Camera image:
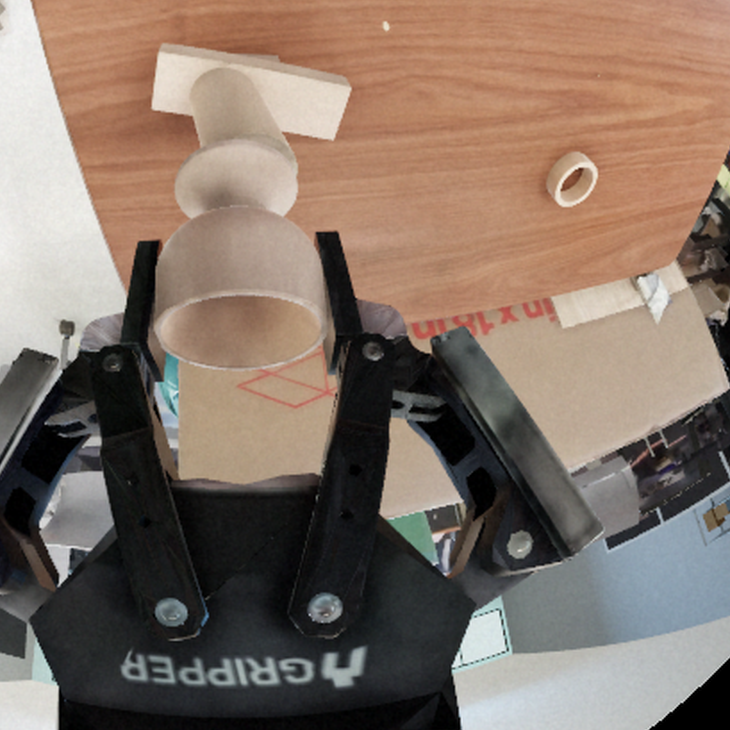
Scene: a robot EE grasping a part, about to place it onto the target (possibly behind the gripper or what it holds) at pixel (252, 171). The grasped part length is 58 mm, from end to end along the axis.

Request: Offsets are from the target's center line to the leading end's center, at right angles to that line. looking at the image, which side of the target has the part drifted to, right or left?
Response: left

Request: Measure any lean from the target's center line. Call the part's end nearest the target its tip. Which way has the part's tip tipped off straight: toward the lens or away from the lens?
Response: Toward the lens, by 9°.

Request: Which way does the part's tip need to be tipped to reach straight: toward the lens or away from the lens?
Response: Away from the lens, by 9°.

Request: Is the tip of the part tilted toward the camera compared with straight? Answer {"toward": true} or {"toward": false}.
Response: {"toward": true}

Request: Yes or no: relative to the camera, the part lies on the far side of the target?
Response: Yes
